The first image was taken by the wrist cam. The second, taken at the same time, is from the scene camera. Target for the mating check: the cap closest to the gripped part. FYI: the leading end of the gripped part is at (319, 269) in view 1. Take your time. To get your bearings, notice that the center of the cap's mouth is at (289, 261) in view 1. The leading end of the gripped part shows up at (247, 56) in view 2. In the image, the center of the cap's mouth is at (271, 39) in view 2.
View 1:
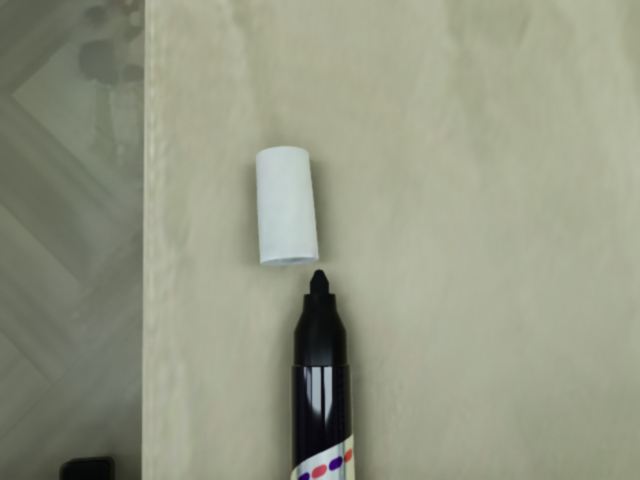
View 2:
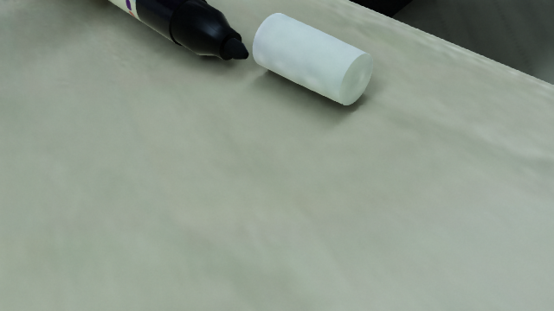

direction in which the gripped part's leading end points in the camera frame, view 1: [-0.02, -0.98, 0.19]
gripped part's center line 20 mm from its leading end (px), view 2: (198, 26)
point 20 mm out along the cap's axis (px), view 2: (217, 14)
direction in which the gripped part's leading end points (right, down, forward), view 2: [0.70, 0.50, -0.50]
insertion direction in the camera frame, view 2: [0.75, 0.45, -0.49]
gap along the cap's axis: 2.2 mm
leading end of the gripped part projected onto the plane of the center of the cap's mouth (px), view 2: (253, 59)
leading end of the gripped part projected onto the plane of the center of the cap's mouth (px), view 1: (318, 260)
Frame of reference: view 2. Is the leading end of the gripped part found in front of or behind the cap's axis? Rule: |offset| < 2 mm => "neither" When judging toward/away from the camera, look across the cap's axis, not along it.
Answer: in front
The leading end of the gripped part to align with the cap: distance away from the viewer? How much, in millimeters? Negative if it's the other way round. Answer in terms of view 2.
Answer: 3.5
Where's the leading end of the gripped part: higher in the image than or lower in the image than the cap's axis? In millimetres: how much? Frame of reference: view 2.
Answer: 6.6 mm lower
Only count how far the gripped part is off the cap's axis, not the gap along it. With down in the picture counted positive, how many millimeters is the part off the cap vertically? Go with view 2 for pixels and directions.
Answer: 6.6 mm
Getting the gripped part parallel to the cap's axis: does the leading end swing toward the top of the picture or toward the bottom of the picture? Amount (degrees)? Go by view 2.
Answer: 3.6° up
